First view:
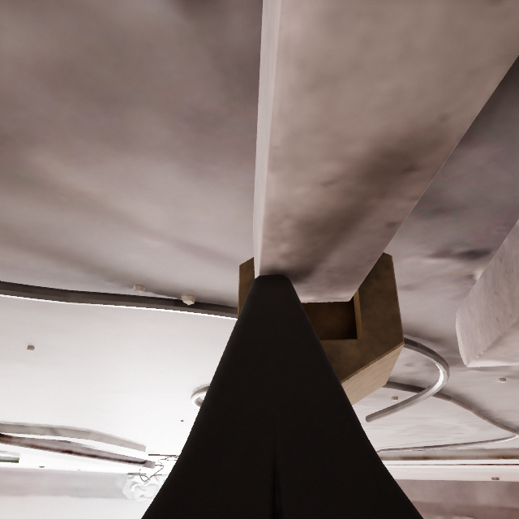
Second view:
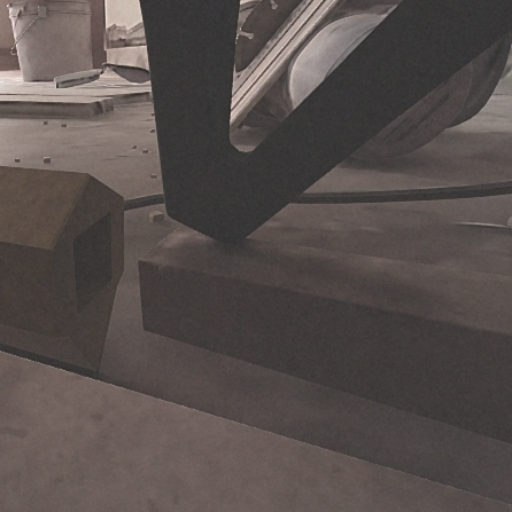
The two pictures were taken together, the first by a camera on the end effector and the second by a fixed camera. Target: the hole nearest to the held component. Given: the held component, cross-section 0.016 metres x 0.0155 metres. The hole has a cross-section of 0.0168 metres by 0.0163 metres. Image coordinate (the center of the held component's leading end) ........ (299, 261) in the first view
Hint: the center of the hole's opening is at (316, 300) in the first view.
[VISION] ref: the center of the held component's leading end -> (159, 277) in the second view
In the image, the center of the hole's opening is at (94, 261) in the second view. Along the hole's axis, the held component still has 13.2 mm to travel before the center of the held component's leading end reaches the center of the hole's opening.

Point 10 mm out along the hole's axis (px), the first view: (313, 279)
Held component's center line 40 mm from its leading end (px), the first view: (349, 93)
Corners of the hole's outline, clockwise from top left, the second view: (72, 239), (110, 211), (112, 278), (77, 315)
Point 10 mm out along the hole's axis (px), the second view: (140, 269)
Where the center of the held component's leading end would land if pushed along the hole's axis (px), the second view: (99, 266)
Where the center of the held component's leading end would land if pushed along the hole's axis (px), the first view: (304, 290)
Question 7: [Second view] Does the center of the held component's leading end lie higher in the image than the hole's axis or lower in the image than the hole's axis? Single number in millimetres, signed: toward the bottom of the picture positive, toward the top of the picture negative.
0.9
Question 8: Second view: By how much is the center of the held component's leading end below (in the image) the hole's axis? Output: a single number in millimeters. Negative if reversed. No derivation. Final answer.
0.9
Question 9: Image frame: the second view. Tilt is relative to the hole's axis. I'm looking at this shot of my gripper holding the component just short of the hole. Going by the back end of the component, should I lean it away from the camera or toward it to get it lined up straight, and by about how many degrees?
Away from the camera, 11°
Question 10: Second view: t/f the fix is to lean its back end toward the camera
false
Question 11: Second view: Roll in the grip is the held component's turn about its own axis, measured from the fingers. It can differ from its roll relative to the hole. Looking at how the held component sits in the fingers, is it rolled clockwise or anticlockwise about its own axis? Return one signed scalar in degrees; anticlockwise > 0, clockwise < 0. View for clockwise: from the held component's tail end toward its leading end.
0
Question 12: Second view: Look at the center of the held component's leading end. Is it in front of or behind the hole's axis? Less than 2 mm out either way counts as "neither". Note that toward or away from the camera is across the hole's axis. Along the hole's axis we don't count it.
Behind
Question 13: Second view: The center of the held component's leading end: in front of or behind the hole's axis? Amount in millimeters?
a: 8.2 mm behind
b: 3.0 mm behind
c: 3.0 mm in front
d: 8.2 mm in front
b
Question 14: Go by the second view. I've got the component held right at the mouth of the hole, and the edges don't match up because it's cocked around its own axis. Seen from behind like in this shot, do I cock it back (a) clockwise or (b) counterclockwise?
a
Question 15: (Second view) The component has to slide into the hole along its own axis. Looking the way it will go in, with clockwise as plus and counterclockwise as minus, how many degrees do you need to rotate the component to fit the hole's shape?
+2°
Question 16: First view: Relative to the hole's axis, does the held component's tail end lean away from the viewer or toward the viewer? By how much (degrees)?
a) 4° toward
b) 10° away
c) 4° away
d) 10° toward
a
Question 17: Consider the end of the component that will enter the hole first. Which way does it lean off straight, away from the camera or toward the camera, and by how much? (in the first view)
Away from the camera, 4°
